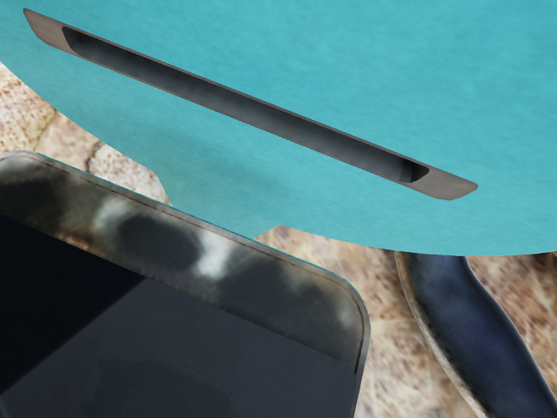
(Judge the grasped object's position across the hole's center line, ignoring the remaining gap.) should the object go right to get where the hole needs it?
yes

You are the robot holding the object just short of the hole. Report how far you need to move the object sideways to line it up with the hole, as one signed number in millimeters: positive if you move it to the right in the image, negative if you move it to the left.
+1.0 mm

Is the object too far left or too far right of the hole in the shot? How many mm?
Left, 1.0 mm

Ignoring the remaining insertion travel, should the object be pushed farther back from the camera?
No.

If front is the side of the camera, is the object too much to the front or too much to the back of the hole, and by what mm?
Too much to the back, 5.3 mm.
